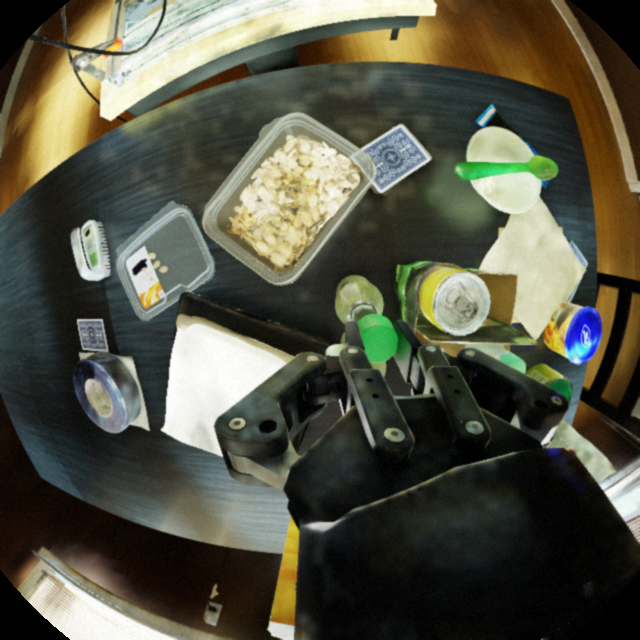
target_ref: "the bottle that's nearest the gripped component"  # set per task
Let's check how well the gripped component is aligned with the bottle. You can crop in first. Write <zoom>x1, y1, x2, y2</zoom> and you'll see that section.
<zoom>310, 280, 410, 380</zoom>
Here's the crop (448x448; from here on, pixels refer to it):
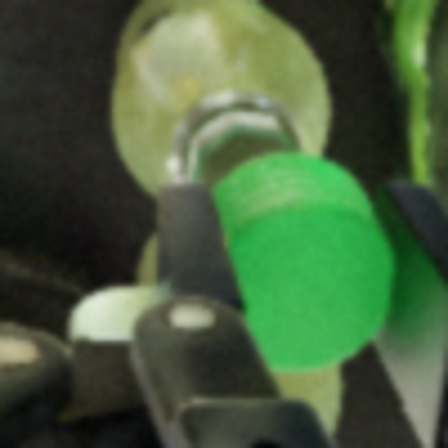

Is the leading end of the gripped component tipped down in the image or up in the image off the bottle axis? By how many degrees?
up, 10°

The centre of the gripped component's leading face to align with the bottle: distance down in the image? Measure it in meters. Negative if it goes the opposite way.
0.0007

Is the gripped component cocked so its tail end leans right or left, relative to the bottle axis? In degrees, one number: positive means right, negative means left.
4

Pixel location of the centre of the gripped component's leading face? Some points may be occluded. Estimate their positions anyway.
(281, 232)

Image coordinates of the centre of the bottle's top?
(249, 183)

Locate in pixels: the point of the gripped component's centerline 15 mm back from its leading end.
(300, 281)

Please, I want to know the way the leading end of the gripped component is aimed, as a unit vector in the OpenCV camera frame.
[0.00, -0.39, 0.92]

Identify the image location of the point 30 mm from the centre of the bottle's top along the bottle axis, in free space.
(267, 230)

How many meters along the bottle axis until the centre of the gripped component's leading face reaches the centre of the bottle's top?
Can't tell exactly when looking along the axis: probably 0.0160 to 0.0390 m. A side view would settle it.

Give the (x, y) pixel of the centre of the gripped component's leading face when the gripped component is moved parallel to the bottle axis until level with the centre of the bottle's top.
(258, 179)

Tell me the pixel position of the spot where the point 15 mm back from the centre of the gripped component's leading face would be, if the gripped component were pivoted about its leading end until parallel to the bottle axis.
(294, 263)
